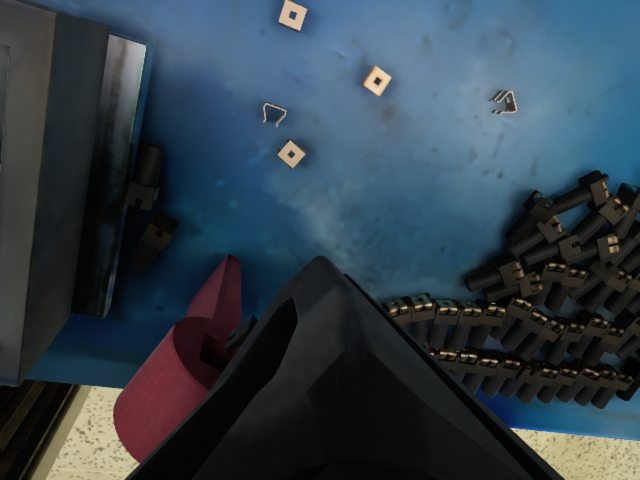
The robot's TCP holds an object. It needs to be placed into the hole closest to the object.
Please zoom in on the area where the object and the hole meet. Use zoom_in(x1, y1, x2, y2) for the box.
zoom_in(180, 300, 310, 430)
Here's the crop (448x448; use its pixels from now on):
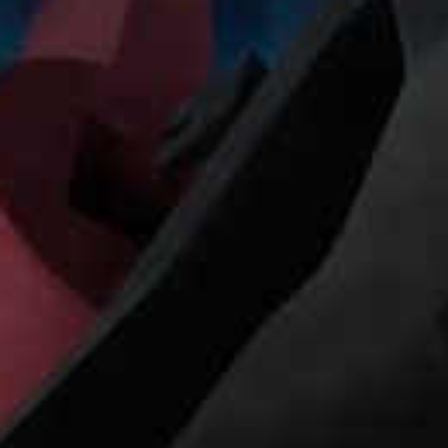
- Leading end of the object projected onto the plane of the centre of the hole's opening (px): [169, 243]
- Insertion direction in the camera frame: [-0.63, 0.75, 0.20]
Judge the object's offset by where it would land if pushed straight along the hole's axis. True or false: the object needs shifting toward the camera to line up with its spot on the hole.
False
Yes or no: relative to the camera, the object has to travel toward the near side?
No
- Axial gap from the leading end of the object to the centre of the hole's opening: 5 mm
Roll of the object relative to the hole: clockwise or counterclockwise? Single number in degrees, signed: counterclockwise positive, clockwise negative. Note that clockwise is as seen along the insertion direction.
-7
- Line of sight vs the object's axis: 61°
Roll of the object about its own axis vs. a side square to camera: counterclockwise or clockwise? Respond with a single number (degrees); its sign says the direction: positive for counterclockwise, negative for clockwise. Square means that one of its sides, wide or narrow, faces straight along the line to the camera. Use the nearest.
19
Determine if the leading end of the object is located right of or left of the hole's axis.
Right
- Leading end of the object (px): [213, 191]
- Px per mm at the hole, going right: 13.6
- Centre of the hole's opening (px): [154, 200]
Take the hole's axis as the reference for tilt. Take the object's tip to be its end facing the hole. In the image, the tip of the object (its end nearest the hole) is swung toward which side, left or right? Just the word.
left
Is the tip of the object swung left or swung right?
It's swung left.
